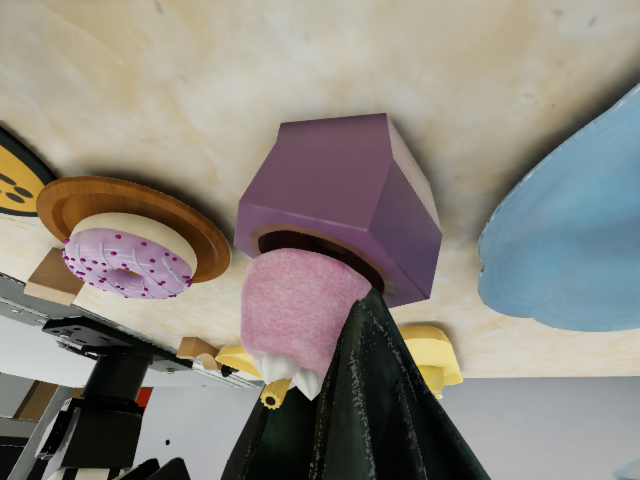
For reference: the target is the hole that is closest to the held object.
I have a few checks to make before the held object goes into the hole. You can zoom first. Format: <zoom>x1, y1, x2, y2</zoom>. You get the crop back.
<zoom>160, 170, 470, 480</zoom>
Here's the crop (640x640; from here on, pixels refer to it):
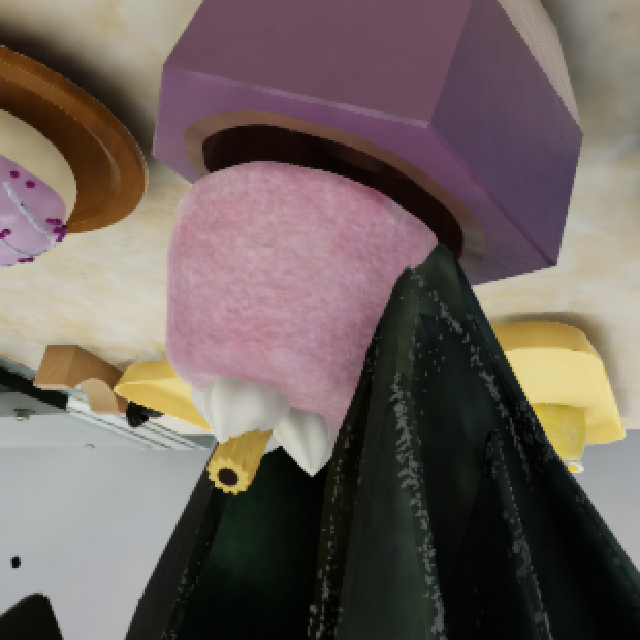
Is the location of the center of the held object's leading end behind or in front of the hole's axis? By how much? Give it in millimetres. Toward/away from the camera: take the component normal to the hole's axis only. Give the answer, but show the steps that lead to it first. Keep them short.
Leading end at [314, 236], hole at [328, 205]
Gap along the axis ≈ 8.7 mm
Pushed straight in, it lands at [329, 200]
Its miss has a component of 5.3 px toward the viewer
Scale that way ≈ 1.66 px/mm
Offset = 5.3 / 1.66 = 3.2 mm
So: in front, 3.2 mm
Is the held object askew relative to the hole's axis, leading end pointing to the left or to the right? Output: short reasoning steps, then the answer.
Leading end at [314, 236]
30 mm back along its center line: [272, 385]
If it were straight, that would be at [254, 382]
The difference has a component of 16.8 px to the right
At about 5.56 px/mm, that's 16.8 / 5.56 = 3.0 mm
Its tail end leans asin(3.0 / 30) = 6° that way, so its leading end points to the left
So: left
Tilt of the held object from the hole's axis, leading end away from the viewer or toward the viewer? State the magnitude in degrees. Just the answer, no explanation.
away, 9 degrees
